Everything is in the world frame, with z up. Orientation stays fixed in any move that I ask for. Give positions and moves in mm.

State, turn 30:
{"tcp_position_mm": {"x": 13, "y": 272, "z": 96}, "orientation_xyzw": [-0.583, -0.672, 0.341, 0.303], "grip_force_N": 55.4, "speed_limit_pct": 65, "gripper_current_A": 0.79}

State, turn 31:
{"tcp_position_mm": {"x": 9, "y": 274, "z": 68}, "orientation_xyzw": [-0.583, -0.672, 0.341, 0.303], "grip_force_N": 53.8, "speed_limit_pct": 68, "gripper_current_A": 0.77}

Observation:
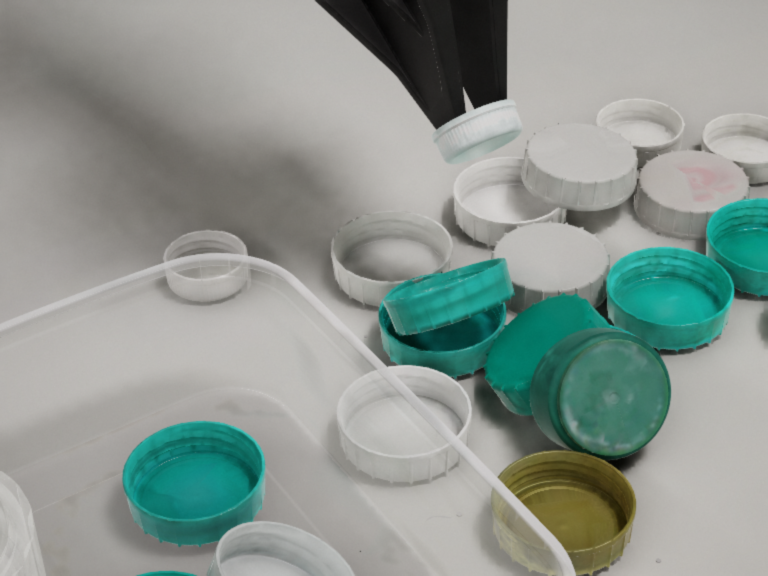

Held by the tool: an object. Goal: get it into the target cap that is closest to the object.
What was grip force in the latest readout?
53.8 N

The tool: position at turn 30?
{"x": 13, "y": 272, "z": 96}

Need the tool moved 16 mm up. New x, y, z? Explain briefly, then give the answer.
Now at {"x": 9, "y": 274, "z": 68}
Move by {"x": 0, "y": 0, "z": 16}
x: 9 + 0 = 9
y: 274 + 0 = 274
z: 68 + 16 = 84
Answer: {"x": 9, "y": 274, "z": 84}
